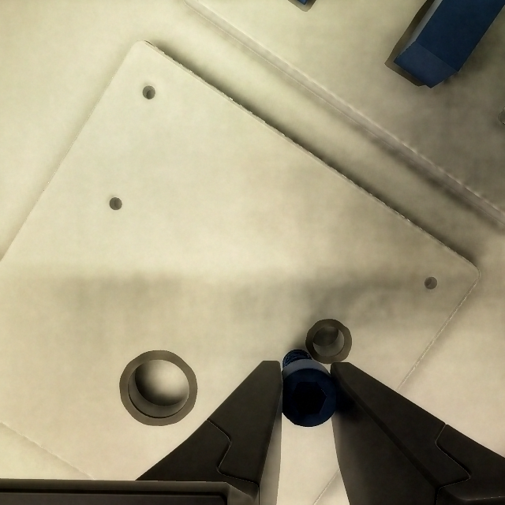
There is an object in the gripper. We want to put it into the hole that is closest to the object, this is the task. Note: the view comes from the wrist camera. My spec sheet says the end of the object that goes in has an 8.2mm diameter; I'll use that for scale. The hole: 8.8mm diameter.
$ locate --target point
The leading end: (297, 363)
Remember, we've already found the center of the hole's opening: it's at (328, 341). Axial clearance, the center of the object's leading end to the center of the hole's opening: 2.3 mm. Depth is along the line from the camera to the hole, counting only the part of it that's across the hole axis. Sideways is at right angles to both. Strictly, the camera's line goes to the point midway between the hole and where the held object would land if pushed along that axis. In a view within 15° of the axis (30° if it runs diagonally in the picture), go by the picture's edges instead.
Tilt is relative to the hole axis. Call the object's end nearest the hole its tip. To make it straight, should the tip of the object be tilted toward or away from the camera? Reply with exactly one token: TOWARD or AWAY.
TOWARD
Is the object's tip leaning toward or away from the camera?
It's leaning away from the camera.
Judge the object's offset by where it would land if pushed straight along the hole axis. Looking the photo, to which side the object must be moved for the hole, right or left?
Right
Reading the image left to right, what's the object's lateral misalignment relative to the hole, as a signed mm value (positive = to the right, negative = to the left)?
-10.2 mm
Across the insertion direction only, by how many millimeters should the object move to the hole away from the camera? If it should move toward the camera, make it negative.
-1.8 mm
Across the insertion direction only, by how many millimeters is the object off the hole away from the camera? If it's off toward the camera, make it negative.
+1.8 mm
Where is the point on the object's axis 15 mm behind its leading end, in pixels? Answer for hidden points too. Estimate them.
(302, 379)
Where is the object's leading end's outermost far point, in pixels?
(302, 377)
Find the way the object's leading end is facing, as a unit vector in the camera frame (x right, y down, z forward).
[0.01, -0.02, 1.00]
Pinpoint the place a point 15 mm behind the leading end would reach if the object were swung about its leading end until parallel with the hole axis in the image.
(303, 385)
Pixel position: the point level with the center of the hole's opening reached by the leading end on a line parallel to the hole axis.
(296, 360)
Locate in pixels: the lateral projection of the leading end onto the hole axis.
(330, 344)
